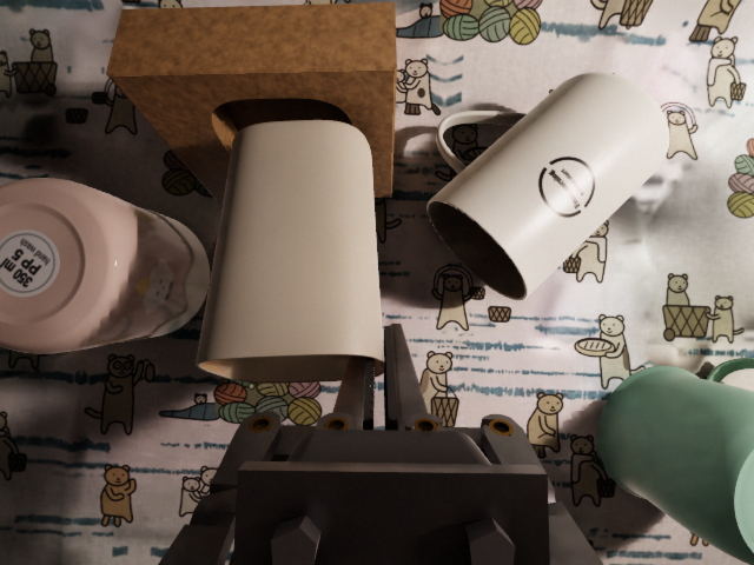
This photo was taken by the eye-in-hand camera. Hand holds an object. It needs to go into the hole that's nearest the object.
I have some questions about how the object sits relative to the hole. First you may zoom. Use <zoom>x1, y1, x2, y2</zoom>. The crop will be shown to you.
<zoom>90, 0, 530, 440</zoom>
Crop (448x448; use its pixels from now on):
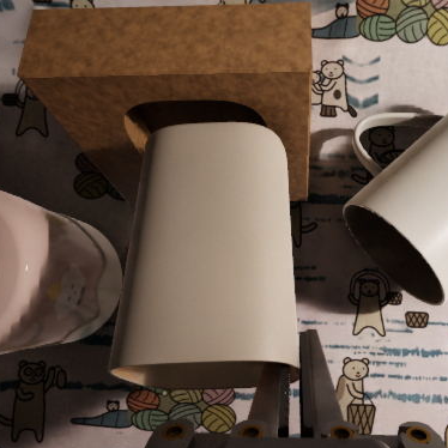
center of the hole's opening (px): [204, 150]
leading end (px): [222, 169]
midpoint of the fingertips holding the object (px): [294, 353]
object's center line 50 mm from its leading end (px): [218, 258]
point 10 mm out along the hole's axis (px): [203, 167]
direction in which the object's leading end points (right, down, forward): [-0.04, -0.93, 0.37]
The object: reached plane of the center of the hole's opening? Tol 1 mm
no
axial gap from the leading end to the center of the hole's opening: 10.9 mm
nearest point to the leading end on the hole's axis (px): [203, 168]
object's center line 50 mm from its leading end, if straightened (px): [217, 262]
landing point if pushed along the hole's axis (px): [223, 151]
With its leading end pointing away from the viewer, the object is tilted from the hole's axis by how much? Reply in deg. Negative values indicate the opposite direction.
5
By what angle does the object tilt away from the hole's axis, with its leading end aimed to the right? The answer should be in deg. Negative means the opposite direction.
0
